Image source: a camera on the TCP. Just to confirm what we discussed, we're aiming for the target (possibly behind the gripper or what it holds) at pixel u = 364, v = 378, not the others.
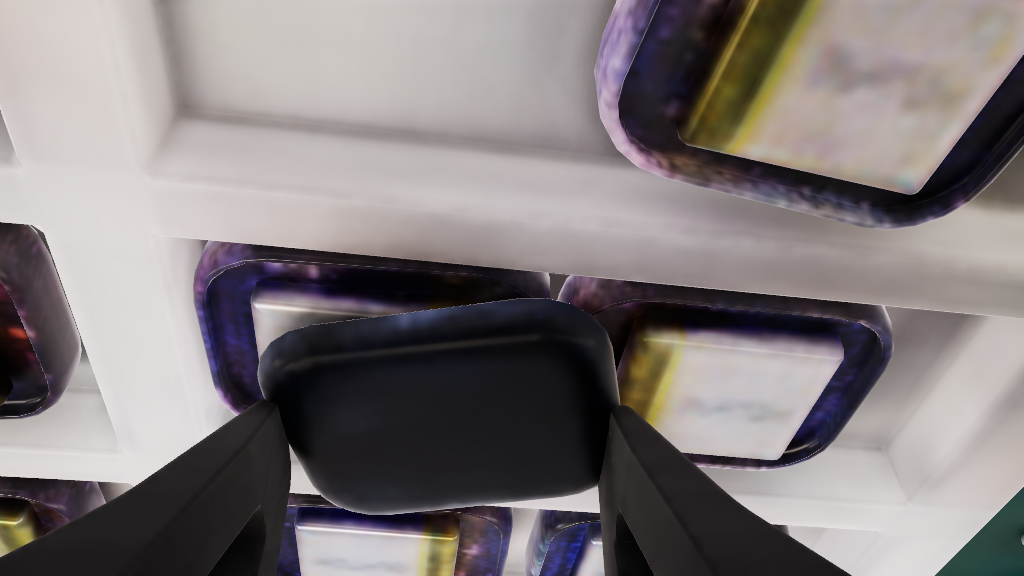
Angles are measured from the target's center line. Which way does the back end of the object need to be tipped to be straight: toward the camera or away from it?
The back end needs to be tipped away from the camera.

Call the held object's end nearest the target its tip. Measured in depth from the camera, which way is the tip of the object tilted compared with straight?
Away from the camera

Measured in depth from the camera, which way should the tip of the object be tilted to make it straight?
Toward the camera

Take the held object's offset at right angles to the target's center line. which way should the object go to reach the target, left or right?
left

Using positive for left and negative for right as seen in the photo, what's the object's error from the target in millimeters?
-12.0 mm

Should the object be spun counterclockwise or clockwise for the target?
Clockwise

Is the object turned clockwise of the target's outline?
No.

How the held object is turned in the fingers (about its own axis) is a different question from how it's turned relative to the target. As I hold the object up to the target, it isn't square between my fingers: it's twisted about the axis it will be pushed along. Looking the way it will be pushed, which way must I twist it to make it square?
Clockwise
